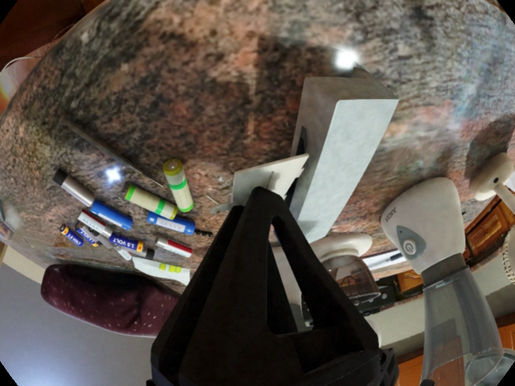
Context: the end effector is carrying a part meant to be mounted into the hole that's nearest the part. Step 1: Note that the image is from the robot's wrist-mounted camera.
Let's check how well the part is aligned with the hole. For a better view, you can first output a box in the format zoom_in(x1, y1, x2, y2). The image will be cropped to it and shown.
zoom_in(170, 120, 360, 310)
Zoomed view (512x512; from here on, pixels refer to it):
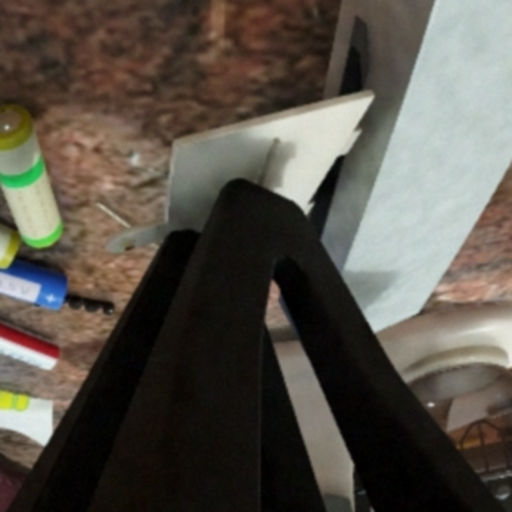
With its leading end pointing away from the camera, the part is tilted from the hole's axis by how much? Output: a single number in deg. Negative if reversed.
1
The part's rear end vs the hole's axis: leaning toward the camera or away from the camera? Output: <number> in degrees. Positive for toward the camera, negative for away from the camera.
1
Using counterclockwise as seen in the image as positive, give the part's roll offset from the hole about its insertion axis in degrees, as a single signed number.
-14
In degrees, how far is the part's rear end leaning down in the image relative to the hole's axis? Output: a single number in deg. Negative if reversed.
0
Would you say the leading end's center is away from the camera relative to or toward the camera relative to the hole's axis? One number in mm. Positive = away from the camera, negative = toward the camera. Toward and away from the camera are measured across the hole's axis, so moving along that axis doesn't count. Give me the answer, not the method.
-3
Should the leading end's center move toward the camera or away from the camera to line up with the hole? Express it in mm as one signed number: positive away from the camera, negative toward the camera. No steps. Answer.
3
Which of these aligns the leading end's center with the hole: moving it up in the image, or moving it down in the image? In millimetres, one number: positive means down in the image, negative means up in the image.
-1
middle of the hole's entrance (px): (329, 174)
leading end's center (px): (329, 178)
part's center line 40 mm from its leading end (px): (127, 240)
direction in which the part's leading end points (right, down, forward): [0.91, -0.28, 0.30]
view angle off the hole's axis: 64 degrees
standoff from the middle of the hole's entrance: 1 mm
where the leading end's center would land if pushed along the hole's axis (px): (335, 176)
